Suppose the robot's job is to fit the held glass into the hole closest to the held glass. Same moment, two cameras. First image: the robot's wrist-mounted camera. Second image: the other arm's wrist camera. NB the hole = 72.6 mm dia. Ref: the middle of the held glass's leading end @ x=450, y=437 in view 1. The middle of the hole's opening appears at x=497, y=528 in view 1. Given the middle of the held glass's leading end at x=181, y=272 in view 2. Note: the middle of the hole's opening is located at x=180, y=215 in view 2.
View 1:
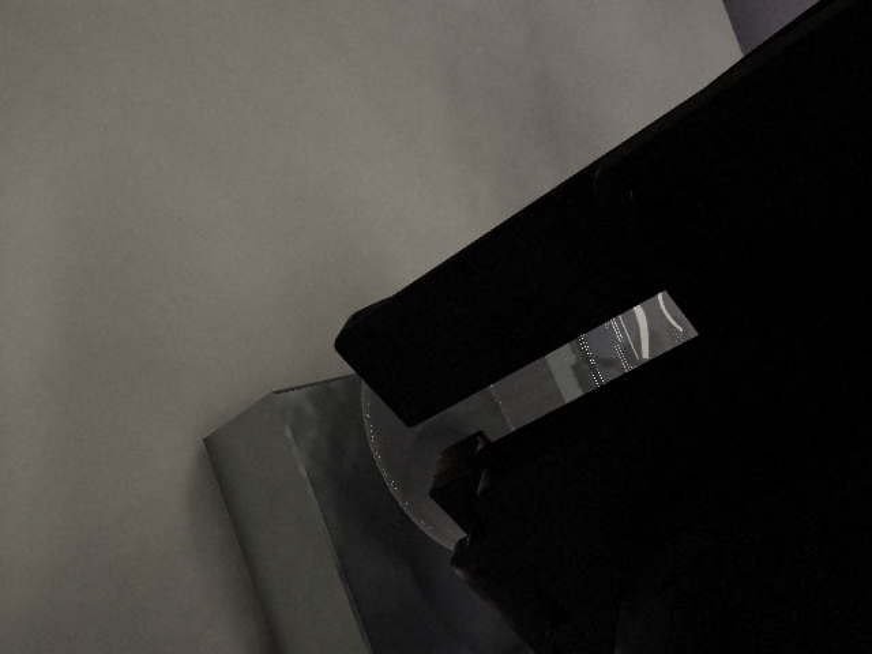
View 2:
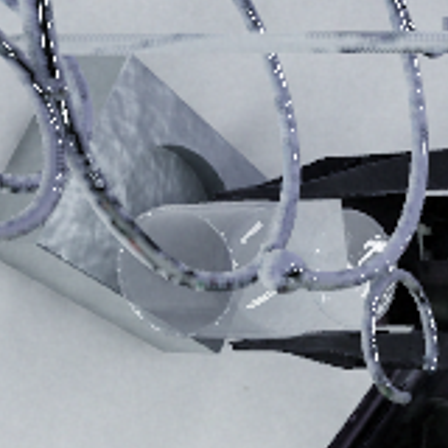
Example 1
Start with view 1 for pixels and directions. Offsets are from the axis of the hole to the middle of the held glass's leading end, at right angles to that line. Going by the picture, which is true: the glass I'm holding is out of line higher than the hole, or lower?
higher
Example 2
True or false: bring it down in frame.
True
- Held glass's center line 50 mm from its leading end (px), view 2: x=255, y=270
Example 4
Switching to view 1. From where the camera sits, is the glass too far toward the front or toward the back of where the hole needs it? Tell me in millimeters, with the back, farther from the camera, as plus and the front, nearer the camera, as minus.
-9.0 mm
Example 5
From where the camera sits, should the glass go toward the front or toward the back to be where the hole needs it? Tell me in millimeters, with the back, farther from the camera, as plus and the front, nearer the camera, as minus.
+9.0 mm
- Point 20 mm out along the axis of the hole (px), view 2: x=213, y=216
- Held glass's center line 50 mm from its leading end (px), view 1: x=596, y=363
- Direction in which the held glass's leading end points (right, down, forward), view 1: [-0.72, 0.45, 0.53]
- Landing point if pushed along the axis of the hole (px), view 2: x=172, y=271
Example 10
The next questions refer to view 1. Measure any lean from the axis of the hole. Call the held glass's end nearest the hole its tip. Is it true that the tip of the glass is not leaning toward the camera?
No
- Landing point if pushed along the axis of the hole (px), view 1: x=438, y=443
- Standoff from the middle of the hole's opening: 5.0 mm
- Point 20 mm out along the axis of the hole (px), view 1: x=548, y=510
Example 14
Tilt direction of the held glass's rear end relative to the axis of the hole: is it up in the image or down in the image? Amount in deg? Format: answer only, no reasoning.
Up, 1°
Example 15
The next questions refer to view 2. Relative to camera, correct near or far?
Far
